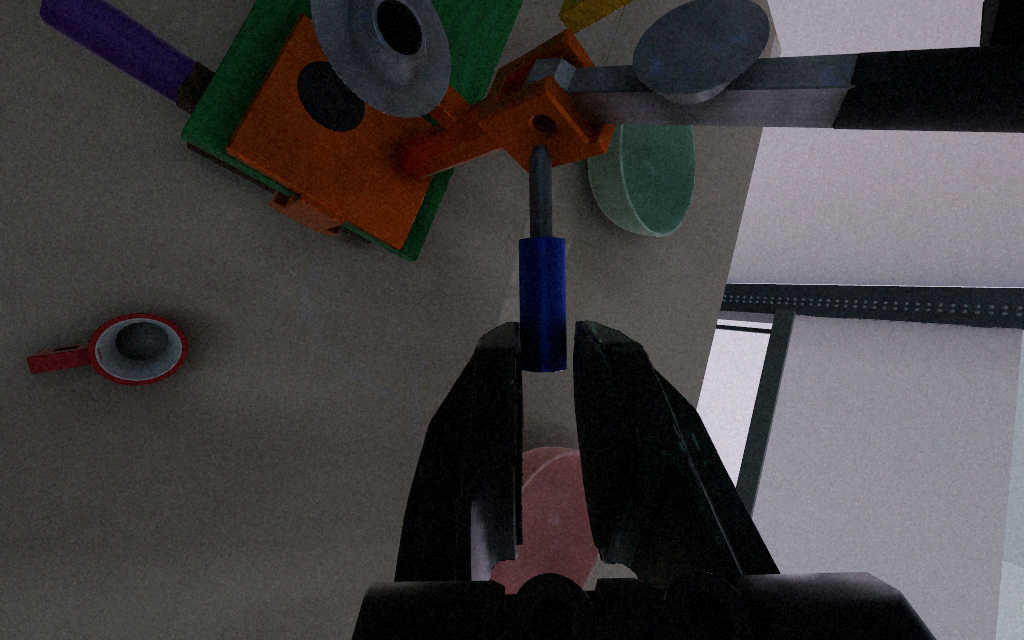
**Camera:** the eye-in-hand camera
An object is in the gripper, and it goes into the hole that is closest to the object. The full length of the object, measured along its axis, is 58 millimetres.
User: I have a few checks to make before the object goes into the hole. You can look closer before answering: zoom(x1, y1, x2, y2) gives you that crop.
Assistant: zoom(420, 100, 600, 280)
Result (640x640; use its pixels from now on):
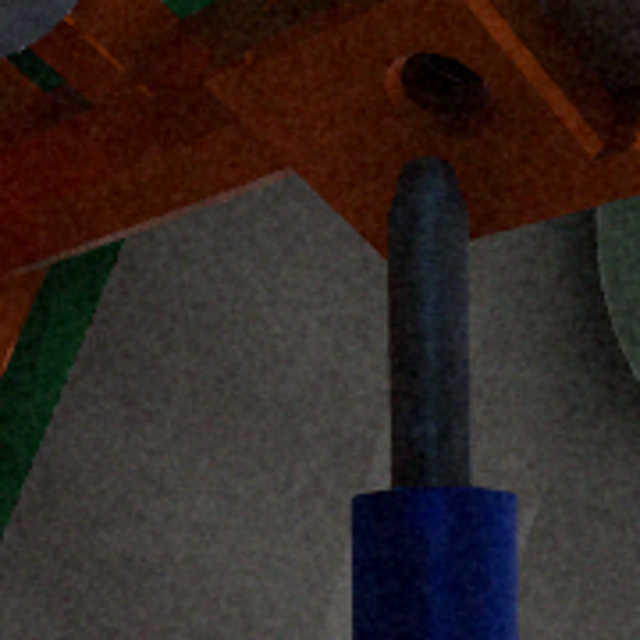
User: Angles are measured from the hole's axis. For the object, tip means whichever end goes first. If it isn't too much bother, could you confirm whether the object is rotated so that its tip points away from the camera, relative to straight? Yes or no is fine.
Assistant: No
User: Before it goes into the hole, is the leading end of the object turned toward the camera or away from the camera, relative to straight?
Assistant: toward
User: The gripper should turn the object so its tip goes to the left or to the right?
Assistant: So the tip goes to the right.
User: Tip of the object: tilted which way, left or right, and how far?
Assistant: 22.1° to the left
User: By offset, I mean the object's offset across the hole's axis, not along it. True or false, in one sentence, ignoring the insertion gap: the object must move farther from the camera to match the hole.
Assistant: False, it must not move farther from the camera.
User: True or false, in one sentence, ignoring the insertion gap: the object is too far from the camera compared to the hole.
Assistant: True, it is too far from the camera.
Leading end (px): [426, 164]
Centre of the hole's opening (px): [440, 95]
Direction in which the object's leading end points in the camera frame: [-0.02, -1.00, -0.04]
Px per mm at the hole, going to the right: 14.2
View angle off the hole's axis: 53.9 degrees
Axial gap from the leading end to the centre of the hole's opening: 3 mm
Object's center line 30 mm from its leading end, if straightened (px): [286, 529]
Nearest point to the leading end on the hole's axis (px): [426, 130]
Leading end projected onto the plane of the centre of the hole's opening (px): [439, 130]
